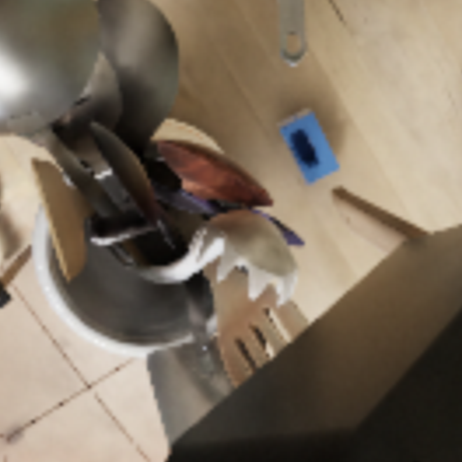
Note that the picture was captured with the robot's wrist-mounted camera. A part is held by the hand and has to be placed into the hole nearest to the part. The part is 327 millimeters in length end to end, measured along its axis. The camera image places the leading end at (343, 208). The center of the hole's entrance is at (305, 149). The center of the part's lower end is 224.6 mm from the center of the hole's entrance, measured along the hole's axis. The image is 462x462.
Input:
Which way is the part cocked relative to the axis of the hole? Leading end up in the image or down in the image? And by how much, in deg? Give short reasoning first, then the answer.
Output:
Leading end at (343, 208)
50 mm back along its center line: (369, 223)
If it were straight, that would be at (359, 231)
The difference has a component of 7.6 px up in the image
At about 2.08 px/mm, that's 7.6 / 2.08 = 3.7 mm
Its back end leans asin(3.7 / 50) = 4° that way, so its leading end points down in the image
Final answer: Down, 4 degrees
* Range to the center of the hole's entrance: 65.2 cm
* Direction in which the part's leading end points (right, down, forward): [-0.32, -0.12, 0.94]
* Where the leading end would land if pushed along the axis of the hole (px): (304, 147)
